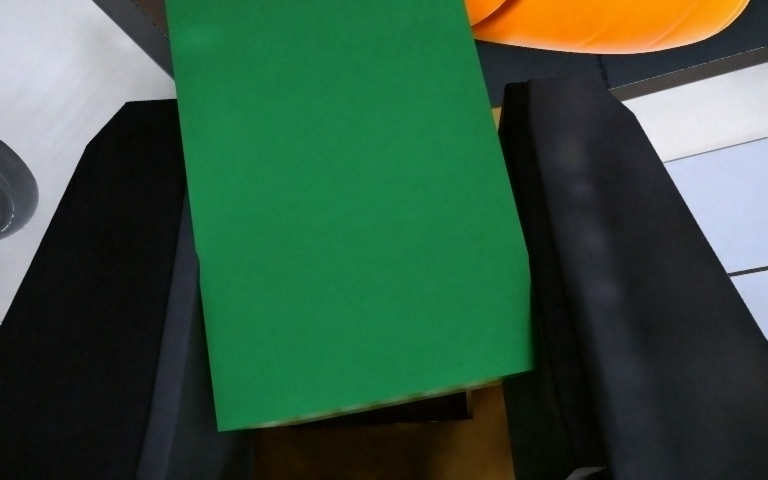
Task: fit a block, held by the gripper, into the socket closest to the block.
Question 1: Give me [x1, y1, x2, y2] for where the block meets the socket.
[130, 20, 590, 480]
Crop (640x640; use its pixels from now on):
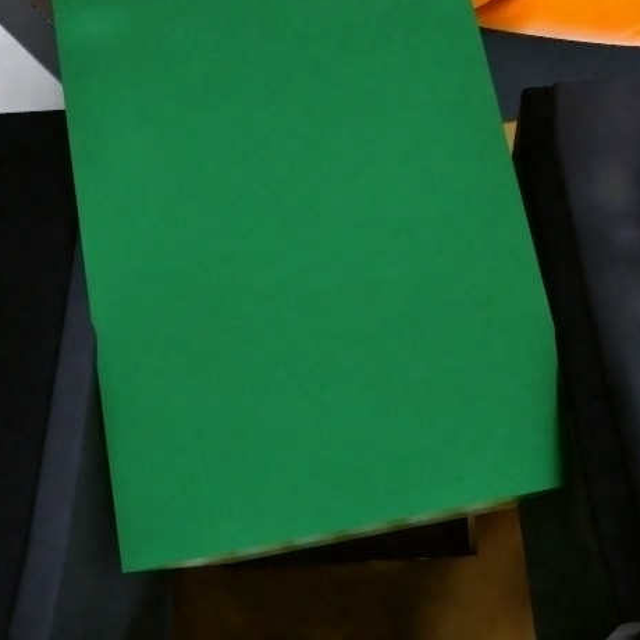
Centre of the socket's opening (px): (329, 374)
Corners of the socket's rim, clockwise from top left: (197, 211), (447, 194), (477, 555), (201, 570)
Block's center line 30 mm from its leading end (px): (307, 239)
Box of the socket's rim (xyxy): [197, 194, 477, 570]
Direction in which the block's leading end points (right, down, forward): [0.04, 0.25, 0.97]
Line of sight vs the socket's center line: 12°
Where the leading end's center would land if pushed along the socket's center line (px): (345, 373)
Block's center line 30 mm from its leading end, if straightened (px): (299, 236)
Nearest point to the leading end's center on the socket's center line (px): (314, 338)
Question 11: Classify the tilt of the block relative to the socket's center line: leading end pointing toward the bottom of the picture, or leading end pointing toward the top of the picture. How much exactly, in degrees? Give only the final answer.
0°
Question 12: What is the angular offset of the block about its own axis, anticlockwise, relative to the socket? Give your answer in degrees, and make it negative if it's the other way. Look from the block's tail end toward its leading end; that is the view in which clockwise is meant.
8
